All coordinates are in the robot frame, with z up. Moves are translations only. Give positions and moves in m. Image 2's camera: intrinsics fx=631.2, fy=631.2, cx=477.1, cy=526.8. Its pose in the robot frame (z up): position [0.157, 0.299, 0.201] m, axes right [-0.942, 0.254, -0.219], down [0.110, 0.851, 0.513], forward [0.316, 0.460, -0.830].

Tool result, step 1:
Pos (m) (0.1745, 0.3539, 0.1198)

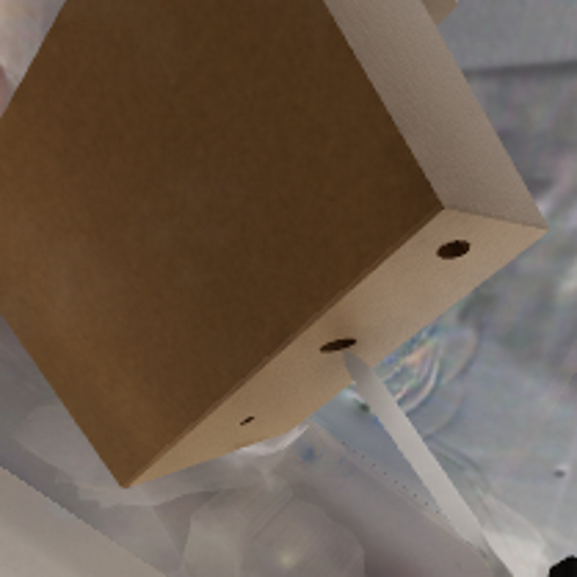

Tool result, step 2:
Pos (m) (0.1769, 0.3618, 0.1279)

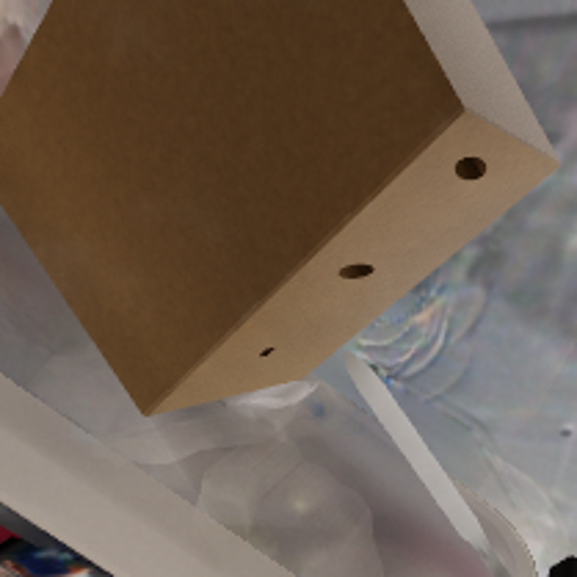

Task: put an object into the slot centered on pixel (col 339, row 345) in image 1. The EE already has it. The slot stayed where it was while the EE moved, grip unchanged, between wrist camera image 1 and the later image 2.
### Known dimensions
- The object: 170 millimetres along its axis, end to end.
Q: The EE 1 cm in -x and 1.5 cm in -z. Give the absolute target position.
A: (0.1669, 0.3618, 0.1129)
